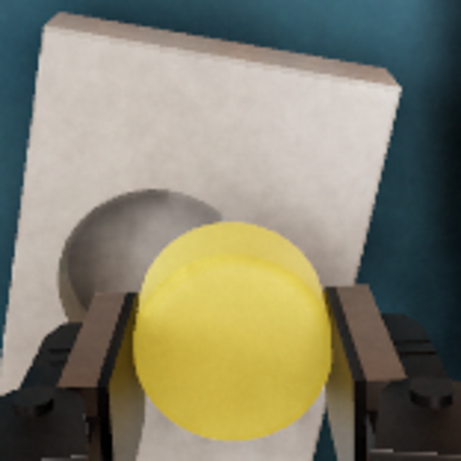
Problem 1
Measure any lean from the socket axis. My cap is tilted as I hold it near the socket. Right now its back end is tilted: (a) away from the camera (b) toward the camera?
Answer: b

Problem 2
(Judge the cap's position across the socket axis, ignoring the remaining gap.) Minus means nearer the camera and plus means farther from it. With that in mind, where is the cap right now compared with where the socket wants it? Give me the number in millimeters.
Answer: -1 mm

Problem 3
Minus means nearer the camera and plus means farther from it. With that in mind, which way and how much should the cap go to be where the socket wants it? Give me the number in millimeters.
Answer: +1 mm

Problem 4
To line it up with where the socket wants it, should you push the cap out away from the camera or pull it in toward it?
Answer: Push out

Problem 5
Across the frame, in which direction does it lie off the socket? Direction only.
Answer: right

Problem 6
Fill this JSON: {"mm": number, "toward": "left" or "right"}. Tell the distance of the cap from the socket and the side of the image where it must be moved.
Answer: {"mm": 13, "toward": "left"}

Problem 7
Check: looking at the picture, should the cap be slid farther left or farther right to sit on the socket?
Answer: Farther left
